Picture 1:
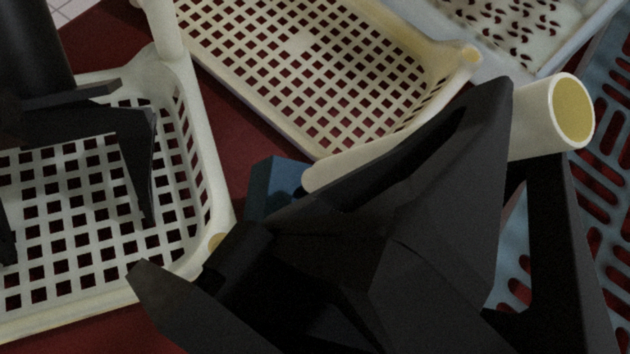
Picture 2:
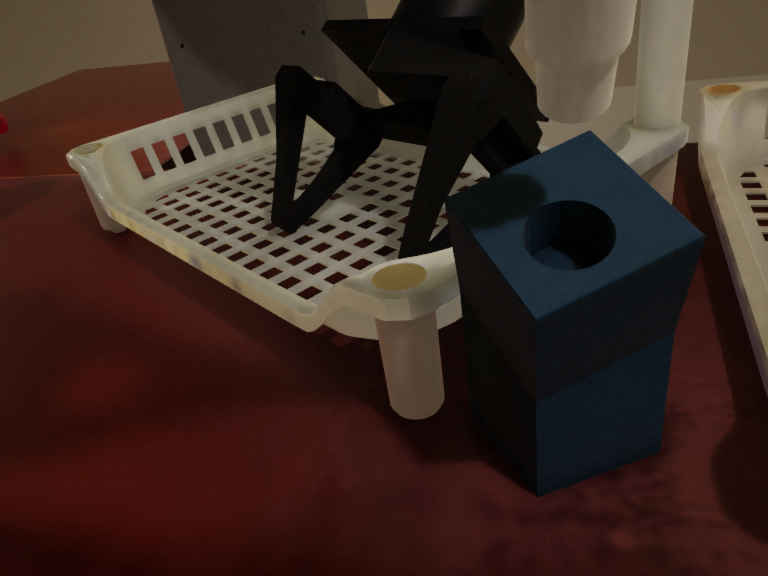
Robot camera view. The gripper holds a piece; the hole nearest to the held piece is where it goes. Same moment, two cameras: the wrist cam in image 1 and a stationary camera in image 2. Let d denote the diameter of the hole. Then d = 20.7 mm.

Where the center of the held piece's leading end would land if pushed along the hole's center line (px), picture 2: (568, 192)
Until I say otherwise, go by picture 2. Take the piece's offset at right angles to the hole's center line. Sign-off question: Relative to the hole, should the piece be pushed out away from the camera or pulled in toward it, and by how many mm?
In toward the camera, 13.0 mm
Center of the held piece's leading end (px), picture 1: (313, 180)
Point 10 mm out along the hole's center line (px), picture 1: (314, 199)
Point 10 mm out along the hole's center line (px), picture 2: (569, 204)
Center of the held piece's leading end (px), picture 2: (573, 99)
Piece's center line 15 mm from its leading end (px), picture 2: (577, 34)
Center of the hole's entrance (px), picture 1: (306, 201)
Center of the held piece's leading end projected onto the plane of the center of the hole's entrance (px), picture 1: (292, 186)
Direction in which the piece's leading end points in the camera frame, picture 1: [-0.47, 0.13, 0.87]
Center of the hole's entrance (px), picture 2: (568, 233)
